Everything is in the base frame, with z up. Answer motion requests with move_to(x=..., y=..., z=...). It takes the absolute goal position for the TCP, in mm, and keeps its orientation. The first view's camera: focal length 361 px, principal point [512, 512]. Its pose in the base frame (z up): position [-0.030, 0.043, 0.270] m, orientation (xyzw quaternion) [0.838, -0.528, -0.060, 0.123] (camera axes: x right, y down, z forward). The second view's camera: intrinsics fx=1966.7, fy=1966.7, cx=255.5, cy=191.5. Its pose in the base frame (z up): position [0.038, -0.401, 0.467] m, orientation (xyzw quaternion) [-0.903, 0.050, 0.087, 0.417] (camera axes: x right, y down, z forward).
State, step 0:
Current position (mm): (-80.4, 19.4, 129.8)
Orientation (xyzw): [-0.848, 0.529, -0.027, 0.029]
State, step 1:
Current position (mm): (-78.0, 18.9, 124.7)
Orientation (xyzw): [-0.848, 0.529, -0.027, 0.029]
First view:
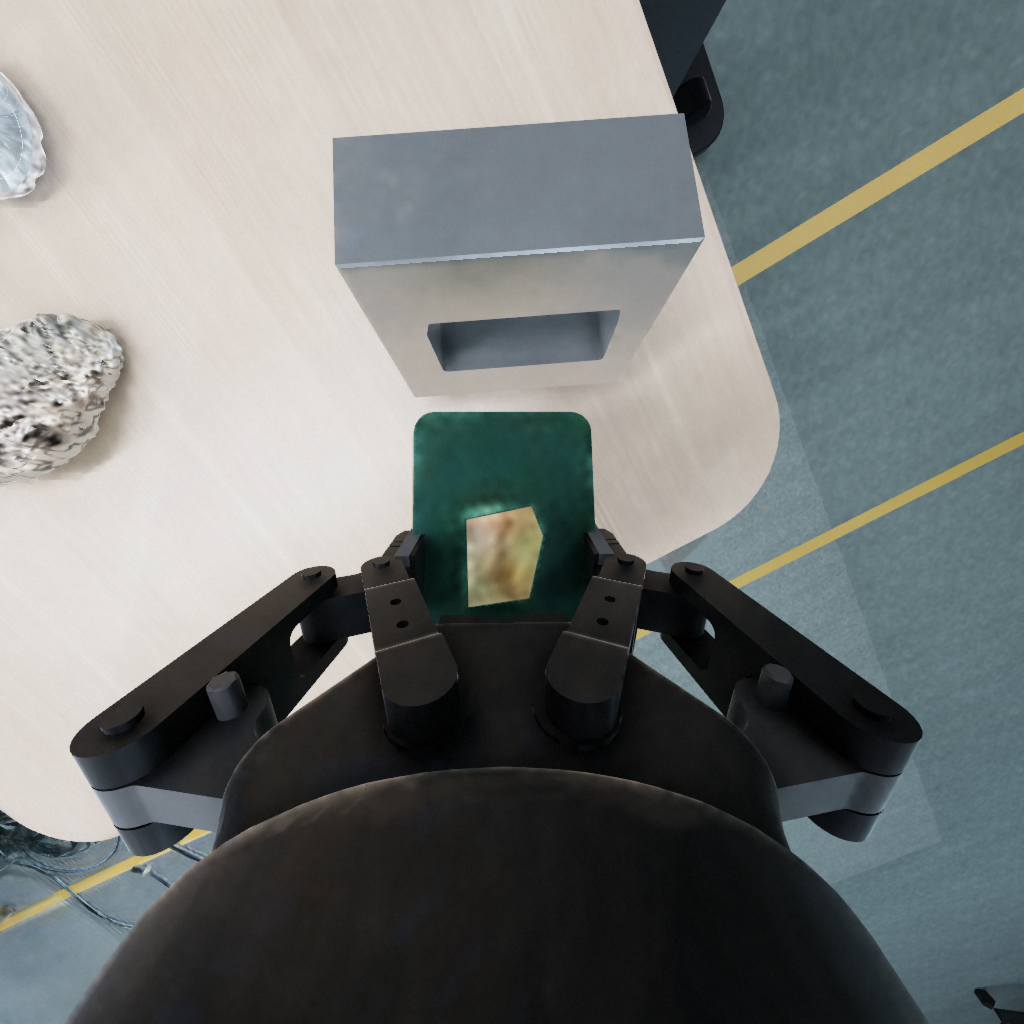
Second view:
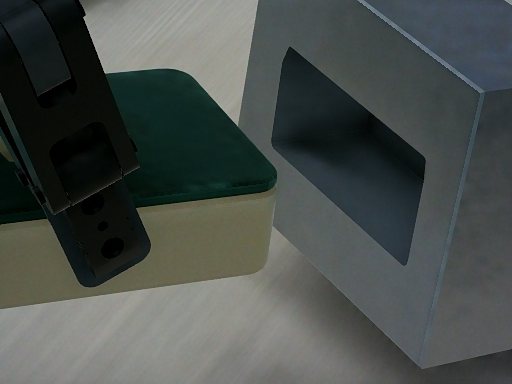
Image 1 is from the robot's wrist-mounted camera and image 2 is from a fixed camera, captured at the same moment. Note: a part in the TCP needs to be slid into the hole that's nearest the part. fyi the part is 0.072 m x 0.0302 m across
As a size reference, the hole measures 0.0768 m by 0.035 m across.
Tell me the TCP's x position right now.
-78.0 mm
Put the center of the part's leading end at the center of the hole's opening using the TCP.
move_to(x=-45.2, y=24.5, z=117.4)
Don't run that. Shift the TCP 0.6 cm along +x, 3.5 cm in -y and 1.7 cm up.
move_to(x=-72.0, y=-16.1, z=141.7)
